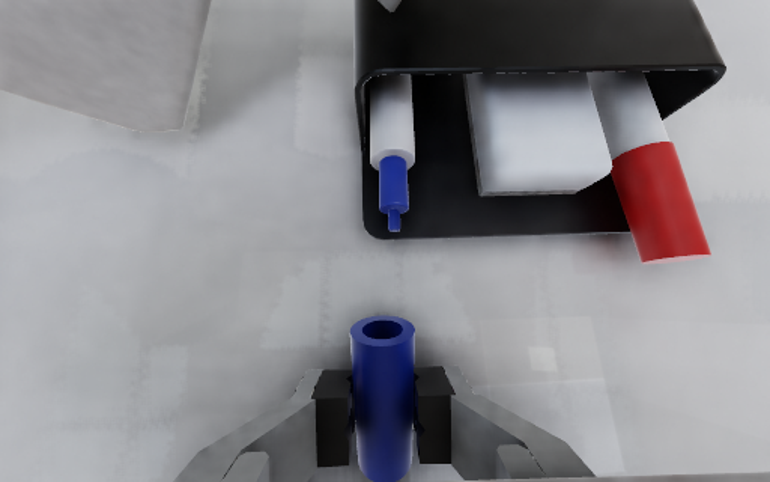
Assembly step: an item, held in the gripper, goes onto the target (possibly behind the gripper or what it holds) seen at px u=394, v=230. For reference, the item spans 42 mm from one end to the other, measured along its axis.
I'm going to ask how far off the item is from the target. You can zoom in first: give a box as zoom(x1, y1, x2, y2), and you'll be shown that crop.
zoom(210, 142, 550, 482)
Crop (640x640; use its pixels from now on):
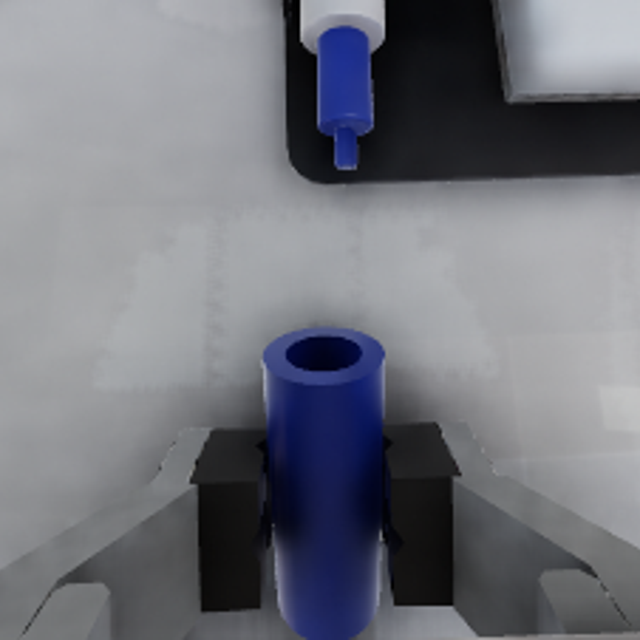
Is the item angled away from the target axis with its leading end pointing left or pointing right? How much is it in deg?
1.0 deg right
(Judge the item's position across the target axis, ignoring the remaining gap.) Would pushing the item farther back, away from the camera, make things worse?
No
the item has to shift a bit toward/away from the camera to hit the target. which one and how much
away, 10 mm
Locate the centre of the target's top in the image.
[346, 167]
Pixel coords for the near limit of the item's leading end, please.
[322, 385]
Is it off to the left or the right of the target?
left
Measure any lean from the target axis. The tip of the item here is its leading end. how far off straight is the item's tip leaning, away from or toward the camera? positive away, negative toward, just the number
-22.2°
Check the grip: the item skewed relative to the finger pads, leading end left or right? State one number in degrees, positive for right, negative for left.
0.1
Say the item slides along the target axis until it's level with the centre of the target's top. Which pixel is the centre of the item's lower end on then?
[318, 152]
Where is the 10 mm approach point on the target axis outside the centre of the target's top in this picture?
[348, 219]
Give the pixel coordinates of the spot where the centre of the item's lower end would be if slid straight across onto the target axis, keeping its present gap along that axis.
[354, 347]
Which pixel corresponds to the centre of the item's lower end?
[323, 352]
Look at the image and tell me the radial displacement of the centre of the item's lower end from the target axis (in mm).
11
